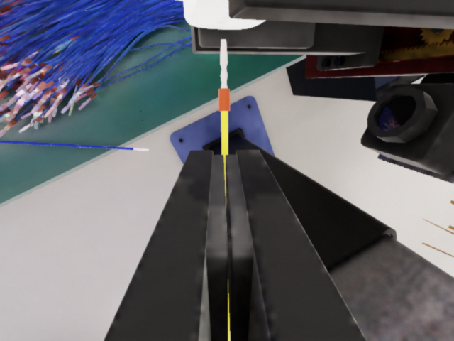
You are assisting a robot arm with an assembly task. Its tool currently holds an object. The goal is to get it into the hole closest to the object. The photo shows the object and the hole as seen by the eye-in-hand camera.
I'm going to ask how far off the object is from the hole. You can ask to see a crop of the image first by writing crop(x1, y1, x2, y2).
crop(150, 0, 310, 160)
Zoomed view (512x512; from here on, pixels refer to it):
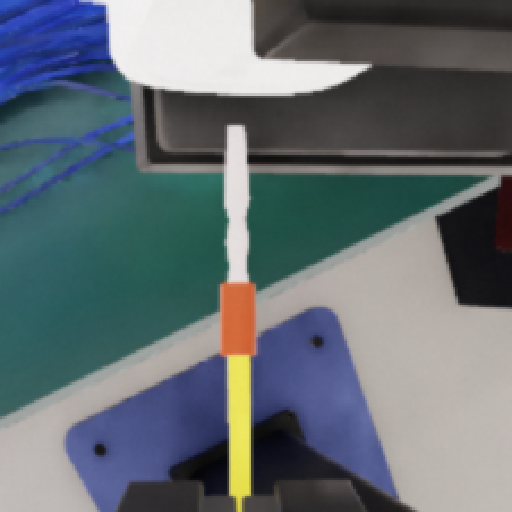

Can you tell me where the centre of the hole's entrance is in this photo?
(235, 76)

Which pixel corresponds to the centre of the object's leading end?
(235, 128)

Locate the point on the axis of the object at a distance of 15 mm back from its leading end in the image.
(238, 322)

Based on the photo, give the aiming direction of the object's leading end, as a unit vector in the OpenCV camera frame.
[-0.01, -0.98, -0.22]

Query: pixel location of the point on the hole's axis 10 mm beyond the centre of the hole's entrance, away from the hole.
(237, 217)

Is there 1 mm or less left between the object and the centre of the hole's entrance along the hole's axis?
no

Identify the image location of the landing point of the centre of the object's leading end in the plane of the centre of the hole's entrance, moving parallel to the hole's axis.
(235, 78)

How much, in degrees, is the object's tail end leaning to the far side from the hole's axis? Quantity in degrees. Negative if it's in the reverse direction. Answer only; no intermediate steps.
-9

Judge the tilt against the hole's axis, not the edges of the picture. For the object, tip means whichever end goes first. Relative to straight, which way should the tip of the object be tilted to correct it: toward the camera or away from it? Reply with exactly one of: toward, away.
toward

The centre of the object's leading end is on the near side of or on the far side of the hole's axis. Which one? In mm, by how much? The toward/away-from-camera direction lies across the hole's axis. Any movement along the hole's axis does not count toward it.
0.6 mm to the far side
